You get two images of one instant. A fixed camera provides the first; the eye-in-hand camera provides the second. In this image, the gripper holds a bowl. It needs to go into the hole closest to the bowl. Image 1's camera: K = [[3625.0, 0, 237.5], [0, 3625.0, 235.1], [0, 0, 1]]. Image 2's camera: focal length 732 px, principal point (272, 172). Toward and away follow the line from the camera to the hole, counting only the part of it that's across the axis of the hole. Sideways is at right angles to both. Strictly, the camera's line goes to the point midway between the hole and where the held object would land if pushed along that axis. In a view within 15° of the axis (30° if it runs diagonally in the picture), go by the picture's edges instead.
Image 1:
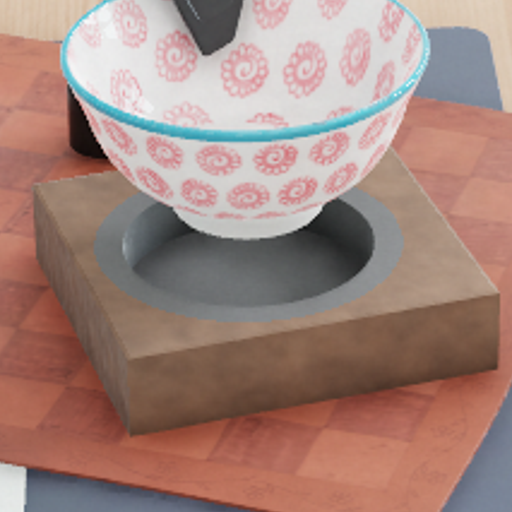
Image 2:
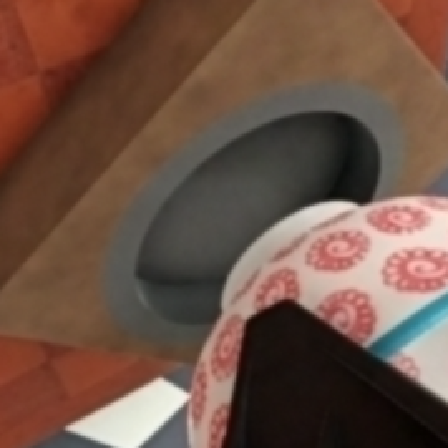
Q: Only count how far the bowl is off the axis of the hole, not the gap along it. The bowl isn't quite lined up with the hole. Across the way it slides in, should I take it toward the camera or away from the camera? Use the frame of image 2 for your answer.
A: toward

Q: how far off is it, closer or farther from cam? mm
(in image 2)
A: farther, 1.4 mm
